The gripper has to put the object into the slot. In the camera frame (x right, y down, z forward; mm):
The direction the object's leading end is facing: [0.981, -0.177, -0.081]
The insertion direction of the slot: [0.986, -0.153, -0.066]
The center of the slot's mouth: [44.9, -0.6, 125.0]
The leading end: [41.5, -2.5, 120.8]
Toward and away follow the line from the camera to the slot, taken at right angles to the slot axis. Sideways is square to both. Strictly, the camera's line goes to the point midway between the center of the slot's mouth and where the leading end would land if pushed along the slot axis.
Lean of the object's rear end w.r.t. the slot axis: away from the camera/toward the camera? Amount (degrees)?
0.9 degrees away

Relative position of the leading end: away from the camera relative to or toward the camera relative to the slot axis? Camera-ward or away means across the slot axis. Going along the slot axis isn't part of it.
Toward

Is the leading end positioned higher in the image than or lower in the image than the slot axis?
Higher

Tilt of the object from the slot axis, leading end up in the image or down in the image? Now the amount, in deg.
1.4 degrees up
